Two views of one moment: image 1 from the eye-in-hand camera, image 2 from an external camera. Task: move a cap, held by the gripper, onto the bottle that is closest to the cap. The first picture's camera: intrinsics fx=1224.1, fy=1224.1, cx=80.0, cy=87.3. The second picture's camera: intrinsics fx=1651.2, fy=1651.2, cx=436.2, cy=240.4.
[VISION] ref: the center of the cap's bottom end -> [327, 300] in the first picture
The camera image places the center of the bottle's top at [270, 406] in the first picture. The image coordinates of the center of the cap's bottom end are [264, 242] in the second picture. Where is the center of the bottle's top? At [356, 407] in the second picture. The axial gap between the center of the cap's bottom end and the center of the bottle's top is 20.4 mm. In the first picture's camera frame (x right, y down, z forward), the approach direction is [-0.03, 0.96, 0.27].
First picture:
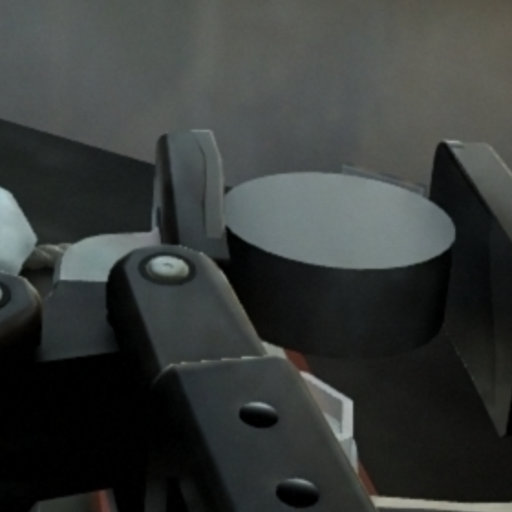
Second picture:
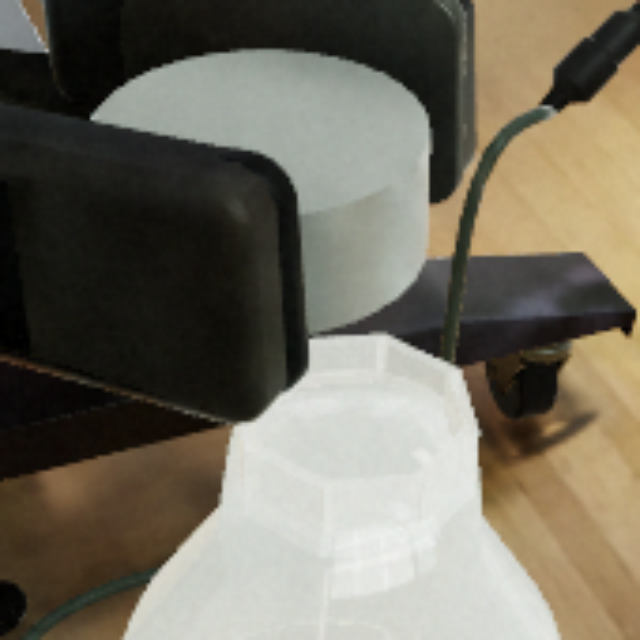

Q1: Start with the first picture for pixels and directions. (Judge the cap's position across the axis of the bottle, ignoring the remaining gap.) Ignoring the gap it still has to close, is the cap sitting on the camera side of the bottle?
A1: Yes
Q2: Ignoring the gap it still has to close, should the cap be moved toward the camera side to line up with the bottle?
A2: No
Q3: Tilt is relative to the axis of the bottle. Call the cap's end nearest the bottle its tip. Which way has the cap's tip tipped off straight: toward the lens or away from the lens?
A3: Away from the lens, by 3°.
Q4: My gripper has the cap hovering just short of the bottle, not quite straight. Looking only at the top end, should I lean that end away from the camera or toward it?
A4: Away from the camera.
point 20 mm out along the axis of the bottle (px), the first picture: [280, 277]
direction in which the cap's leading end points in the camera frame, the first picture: [-0.02, 0.95, 0.32]
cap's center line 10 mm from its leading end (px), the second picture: [261, 146]
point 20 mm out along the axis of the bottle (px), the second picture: [363, 241]
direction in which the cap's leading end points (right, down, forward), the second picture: [-0.03, 0.84, 0.55]
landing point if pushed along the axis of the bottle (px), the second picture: [263, 413]
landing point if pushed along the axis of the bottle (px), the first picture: [314, 437]
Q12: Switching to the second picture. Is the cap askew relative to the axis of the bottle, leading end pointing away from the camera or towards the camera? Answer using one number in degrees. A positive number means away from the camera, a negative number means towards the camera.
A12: -1
